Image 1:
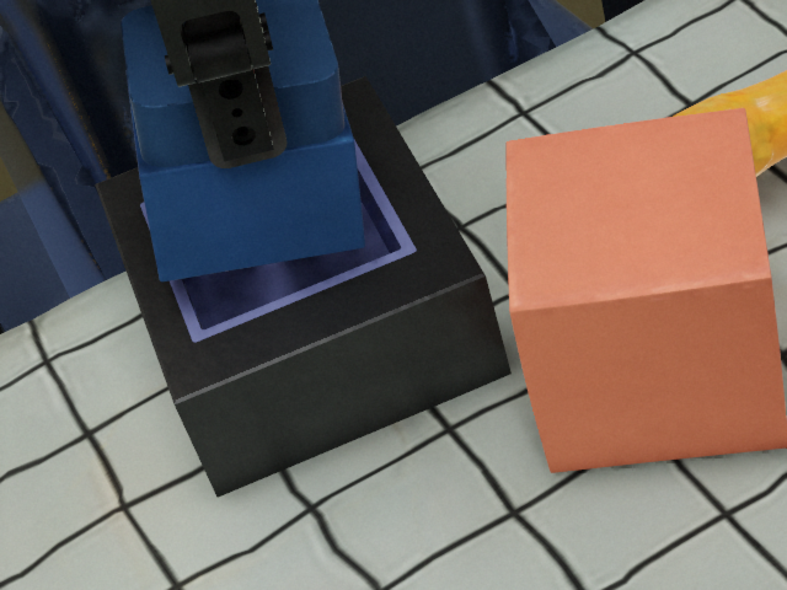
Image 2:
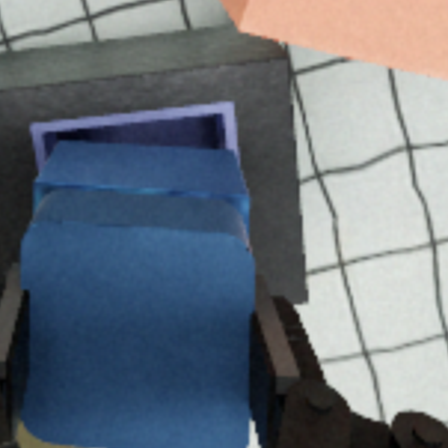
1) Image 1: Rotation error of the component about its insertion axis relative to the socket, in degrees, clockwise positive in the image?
+8
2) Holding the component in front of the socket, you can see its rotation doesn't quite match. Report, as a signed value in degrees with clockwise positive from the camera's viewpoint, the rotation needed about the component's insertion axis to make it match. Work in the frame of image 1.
-8 degrees
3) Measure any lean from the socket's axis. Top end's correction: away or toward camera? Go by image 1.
toward
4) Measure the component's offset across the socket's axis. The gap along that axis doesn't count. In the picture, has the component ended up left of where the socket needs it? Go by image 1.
Yes
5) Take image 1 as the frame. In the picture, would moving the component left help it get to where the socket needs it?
No
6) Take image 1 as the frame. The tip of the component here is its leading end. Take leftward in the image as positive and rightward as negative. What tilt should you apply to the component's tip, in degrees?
-10°
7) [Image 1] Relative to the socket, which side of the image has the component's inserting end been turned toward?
Left
